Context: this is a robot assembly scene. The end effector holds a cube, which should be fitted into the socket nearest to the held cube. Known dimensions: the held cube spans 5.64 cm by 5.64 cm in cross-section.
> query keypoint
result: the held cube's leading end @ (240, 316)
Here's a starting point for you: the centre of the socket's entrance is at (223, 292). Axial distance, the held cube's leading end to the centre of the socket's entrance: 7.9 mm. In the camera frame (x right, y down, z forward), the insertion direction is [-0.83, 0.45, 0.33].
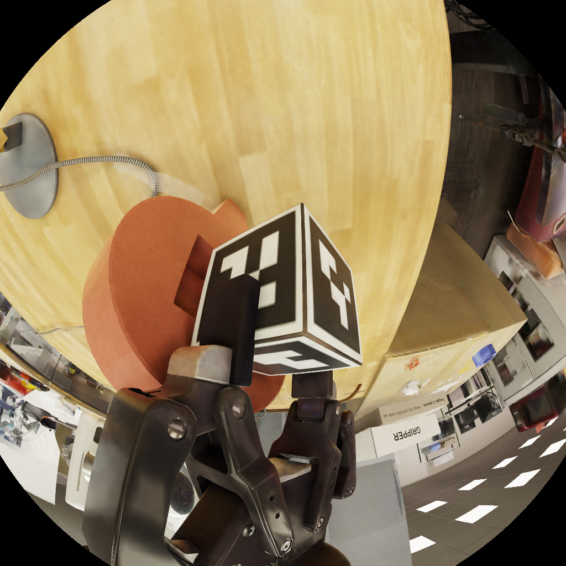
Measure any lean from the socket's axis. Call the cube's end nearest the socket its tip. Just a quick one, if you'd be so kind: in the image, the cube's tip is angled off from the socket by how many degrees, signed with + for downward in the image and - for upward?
-8°
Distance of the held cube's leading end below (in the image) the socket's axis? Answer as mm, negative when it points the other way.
16.8
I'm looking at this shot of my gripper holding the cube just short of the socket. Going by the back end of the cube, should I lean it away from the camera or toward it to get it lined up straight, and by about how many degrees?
Away from the camera, 11°
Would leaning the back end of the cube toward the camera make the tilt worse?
Yes
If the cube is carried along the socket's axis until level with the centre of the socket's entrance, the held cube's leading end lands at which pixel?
(230, 321)
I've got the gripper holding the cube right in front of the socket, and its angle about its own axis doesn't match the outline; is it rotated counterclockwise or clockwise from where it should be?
It's rotated 8° counterclockwise from where it should be.
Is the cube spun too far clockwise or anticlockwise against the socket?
anticlockwise
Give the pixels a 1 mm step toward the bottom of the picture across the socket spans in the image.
1.7
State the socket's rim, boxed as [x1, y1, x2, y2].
[173, 233, 254, 355]
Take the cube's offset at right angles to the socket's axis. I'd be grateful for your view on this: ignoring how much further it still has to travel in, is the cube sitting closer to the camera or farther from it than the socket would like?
closer
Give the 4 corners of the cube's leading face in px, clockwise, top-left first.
(212, 249), (274, 293), (269, 376), (188, 352)
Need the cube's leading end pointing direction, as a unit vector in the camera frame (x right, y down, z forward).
[-0.82, 0.28, 0.50]
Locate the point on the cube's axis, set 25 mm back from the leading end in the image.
(277, 306)
